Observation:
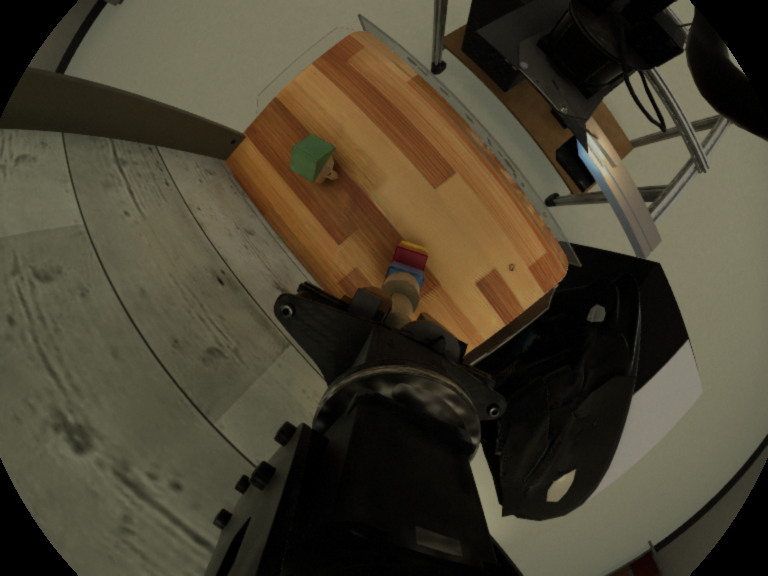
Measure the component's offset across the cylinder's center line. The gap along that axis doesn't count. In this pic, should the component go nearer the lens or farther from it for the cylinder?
Nearer
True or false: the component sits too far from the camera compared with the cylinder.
True
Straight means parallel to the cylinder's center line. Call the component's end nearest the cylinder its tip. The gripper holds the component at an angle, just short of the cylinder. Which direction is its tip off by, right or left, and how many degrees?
Left, 3 degrees
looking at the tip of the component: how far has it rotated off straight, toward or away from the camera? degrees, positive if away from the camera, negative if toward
+6°
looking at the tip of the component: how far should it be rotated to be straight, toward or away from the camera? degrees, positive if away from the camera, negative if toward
-6°
